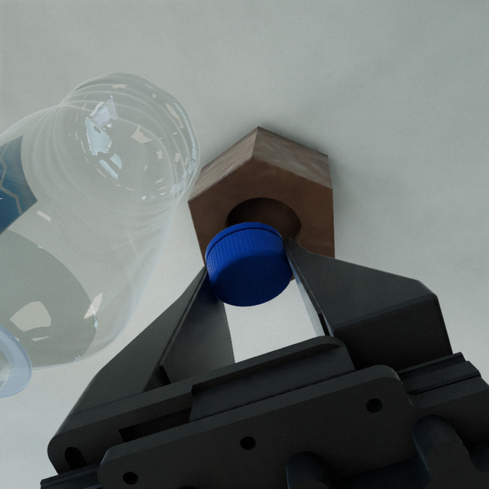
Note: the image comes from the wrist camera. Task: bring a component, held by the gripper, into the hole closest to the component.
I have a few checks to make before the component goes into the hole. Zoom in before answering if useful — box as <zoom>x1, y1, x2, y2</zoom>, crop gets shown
<zoom>130, 90, 350, 310</zoom>
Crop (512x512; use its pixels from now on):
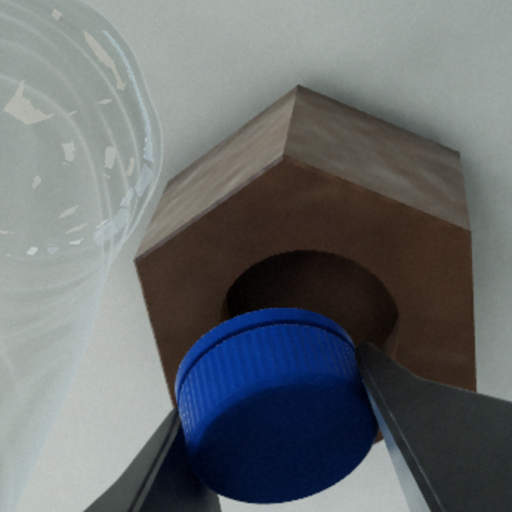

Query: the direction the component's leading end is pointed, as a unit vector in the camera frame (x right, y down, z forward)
[-0.19, -0.69, 0.70]

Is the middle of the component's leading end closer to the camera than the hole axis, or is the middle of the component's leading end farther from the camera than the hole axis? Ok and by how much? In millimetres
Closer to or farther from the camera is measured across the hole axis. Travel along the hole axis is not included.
Farther, 1.9 mm

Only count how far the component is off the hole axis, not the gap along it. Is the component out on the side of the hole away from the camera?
Yes

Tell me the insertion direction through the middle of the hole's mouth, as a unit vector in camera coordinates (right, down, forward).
[0.11, -0.58, 0.81]

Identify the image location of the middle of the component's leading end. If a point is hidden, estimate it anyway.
(267, 377)

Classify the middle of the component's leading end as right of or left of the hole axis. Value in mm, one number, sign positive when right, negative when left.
-5.8

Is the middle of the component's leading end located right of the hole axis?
No

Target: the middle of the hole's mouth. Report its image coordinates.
(309, 329)

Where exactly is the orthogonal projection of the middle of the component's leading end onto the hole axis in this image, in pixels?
(303, 373)

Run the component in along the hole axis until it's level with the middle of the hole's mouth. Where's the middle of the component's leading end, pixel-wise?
(274, 333)

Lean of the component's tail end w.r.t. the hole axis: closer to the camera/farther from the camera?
Farther

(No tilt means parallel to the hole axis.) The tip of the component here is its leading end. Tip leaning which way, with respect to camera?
Toward the camera.
